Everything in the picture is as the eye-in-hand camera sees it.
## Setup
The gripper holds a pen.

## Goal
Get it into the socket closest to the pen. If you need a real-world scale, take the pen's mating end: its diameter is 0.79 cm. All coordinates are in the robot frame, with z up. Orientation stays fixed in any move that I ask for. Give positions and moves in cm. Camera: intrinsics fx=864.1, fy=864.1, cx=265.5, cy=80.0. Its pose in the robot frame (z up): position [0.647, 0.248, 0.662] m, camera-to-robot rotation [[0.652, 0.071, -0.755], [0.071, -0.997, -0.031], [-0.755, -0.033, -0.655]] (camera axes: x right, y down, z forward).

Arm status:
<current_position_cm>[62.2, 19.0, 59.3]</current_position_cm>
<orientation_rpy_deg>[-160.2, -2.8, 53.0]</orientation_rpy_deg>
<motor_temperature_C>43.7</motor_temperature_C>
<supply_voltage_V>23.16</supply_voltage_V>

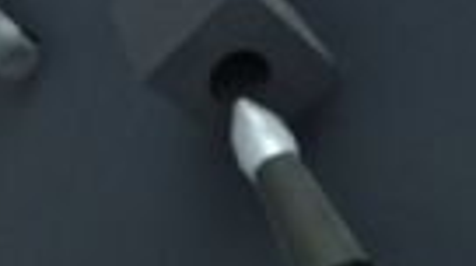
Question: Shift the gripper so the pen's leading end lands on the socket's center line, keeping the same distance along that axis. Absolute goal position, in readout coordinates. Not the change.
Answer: [62.3, 19.3, 59.4]
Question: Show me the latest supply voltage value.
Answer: 23.16 V
